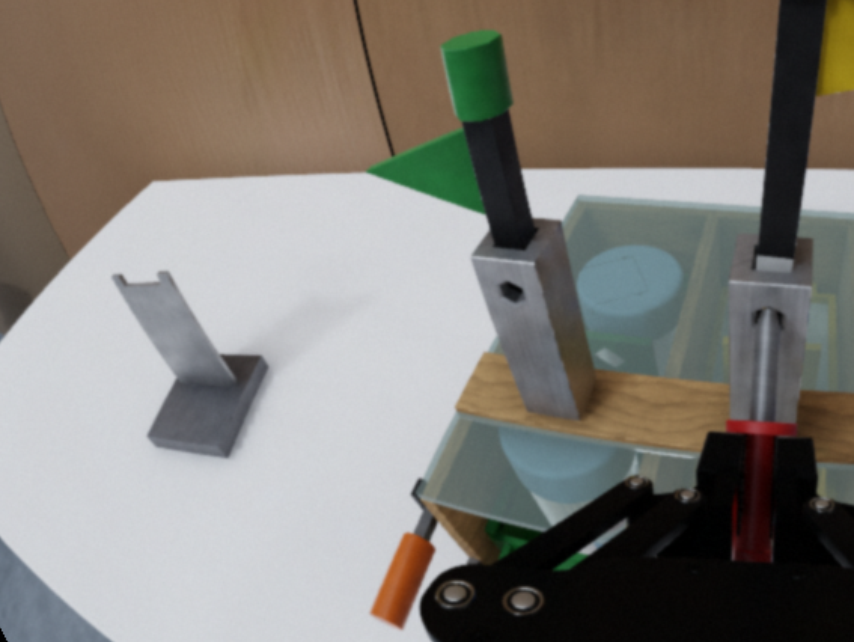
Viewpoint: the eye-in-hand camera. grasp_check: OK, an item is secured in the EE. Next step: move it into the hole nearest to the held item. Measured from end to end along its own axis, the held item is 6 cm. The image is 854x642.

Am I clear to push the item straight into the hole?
No. Tilt the item's rear end 3 degrees left and 35 degrees towards the camera, pivoting on its leading end. Shift the item 6.6 mm away from the camera. Then slide it straight in.

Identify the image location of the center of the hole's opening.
(768, 320)

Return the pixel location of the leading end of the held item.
(769, 309)

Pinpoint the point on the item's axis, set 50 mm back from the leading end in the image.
(755, 518)

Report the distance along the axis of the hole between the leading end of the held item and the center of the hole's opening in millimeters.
2.8 mm

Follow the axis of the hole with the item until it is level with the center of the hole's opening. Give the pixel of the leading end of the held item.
(769, 301)

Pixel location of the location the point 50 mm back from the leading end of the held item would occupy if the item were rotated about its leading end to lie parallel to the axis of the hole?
(748, 494)
